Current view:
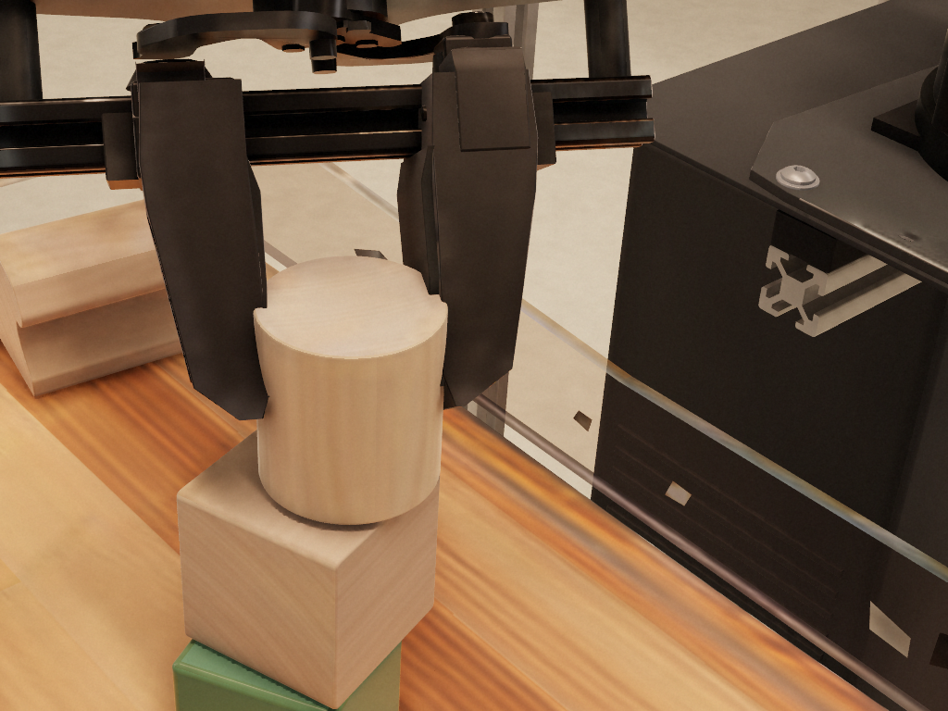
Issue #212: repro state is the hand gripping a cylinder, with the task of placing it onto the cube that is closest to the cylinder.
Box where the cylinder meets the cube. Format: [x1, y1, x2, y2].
[200, 121, 790, 711]
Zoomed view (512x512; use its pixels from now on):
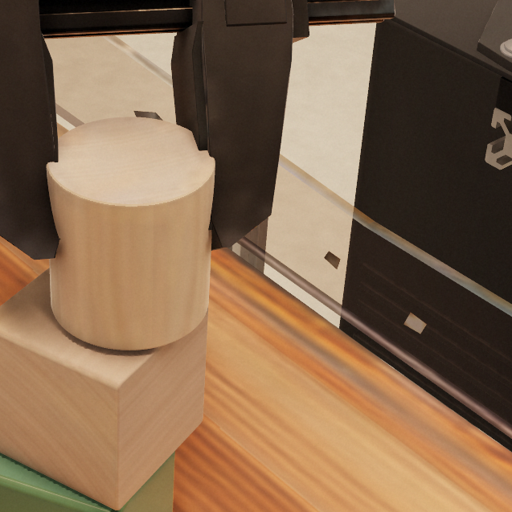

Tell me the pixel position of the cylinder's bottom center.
(130, 301)

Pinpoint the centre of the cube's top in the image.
(96, 310)

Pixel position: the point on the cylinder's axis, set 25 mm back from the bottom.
(130, 183)

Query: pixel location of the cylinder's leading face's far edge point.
(129, 254)

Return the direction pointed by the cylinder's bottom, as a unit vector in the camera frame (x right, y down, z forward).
[-0.05, 0.83, 0.55]

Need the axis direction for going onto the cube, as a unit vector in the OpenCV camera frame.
[-0.06, 0.84, 0.55]

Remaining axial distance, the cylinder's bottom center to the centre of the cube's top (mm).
1.2 mm

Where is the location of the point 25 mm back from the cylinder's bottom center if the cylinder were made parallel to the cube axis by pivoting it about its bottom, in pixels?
(131, 182)

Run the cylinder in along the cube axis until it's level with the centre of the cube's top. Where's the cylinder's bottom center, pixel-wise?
(130, 306)

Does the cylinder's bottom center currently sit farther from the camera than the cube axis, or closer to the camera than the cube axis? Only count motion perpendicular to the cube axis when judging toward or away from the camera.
farther

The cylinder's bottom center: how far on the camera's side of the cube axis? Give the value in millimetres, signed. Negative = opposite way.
-1.0

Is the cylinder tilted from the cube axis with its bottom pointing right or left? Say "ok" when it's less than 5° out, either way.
ok
